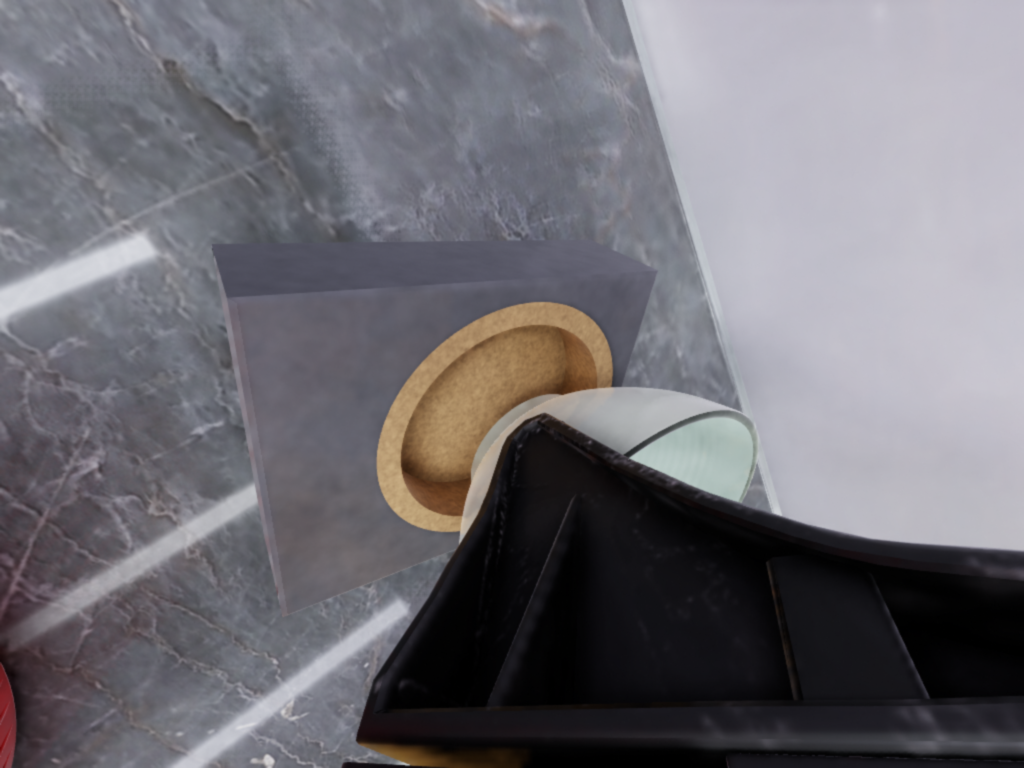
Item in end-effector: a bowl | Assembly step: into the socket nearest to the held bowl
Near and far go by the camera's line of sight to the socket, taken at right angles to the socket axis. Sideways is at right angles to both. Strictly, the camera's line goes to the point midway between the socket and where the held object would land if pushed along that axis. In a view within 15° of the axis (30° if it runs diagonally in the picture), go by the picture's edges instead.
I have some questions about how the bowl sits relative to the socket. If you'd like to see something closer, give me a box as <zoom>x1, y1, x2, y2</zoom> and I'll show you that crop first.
<zoom>350, 250, 720, 620</zoom>
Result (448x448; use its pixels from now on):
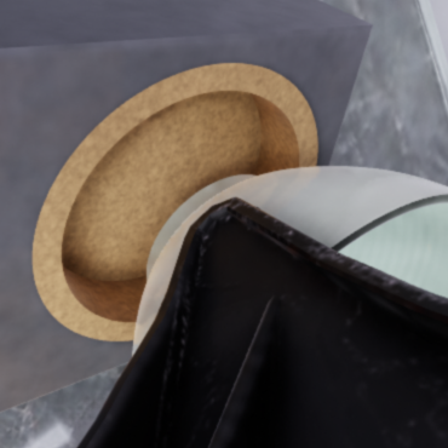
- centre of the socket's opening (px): x=192, y=216
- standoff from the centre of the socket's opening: 2 mm
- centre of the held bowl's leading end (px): x=217, y=244
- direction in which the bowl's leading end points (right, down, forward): [-0.53, -0.50, 0.69]
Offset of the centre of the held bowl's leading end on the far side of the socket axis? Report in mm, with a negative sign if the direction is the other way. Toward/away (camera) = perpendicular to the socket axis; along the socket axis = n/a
17
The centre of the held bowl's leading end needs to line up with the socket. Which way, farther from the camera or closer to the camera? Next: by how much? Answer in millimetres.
17 mm closer
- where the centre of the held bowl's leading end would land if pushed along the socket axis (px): x=214, y=240
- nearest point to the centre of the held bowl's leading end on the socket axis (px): x=196, y=220
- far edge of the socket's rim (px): x=243, y=271
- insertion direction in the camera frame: [-0.53, -0.50, 0.69]
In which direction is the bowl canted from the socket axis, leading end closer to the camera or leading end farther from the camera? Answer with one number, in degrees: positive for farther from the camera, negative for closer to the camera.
0.0
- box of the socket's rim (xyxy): [61, 91, 299, 322]
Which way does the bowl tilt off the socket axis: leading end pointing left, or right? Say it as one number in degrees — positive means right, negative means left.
-0.4
